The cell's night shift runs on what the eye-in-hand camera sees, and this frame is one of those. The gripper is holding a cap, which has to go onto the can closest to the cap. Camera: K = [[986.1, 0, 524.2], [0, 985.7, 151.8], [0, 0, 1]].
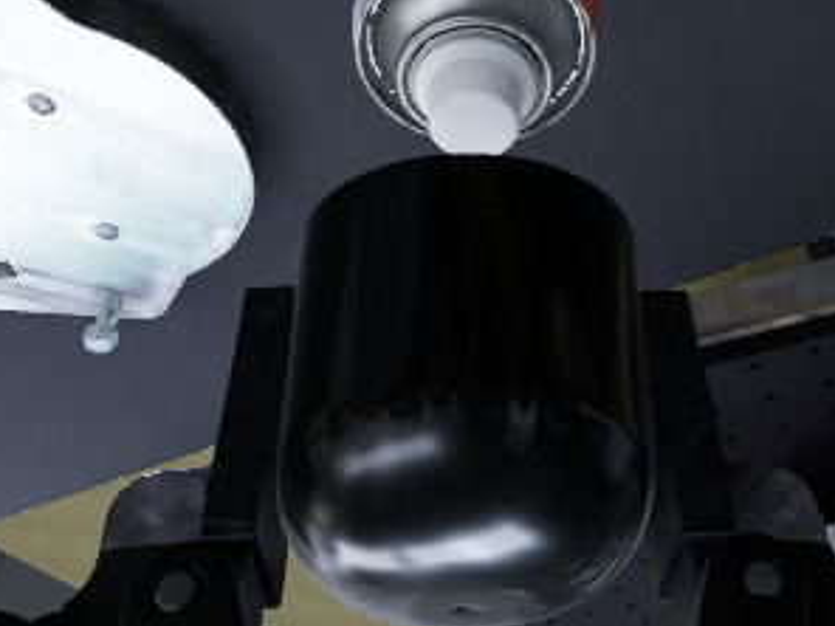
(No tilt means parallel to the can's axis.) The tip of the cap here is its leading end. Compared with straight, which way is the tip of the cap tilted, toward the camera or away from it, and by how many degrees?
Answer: Toward the camera, 8°
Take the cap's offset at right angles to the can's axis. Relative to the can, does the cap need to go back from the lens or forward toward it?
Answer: Back from the lens, 5.6 mm.
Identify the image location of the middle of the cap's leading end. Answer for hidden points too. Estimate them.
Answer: (468, 258)
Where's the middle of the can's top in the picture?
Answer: (474, 128)
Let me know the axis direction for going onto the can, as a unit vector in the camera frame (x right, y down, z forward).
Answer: [-0.02, -0.67, 0.74]
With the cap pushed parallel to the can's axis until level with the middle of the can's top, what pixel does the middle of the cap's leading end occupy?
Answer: (472, 106)
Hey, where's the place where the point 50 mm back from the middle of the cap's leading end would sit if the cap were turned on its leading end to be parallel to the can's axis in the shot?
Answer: (461, 569)
